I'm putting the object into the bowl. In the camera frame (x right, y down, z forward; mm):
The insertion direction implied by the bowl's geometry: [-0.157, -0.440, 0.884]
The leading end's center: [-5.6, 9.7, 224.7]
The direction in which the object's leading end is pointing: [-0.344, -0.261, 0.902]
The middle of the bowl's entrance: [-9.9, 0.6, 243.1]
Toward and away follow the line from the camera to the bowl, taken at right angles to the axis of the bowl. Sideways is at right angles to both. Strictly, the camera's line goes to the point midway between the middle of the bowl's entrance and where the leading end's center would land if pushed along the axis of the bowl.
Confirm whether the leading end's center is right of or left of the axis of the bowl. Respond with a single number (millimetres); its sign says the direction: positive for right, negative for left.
1.0

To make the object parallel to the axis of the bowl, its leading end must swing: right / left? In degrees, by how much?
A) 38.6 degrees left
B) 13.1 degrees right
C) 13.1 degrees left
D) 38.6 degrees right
B

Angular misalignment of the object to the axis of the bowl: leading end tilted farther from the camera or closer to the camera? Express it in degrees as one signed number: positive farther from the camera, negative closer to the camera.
7.1
